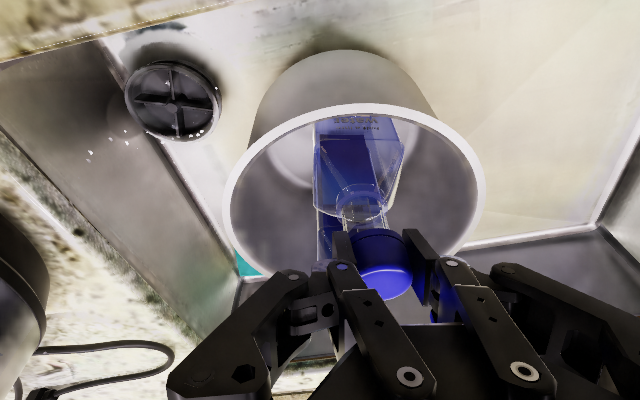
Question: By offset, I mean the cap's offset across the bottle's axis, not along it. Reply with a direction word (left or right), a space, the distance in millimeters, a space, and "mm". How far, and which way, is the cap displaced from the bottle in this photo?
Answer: right 2.8 mm
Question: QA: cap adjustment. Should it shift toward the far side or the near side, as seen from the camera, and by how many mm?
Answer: Far side, 6.4 mm
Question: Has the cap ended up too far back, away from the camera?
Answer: No
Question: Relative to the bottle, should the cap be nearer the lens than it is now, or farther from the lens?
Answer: Farther
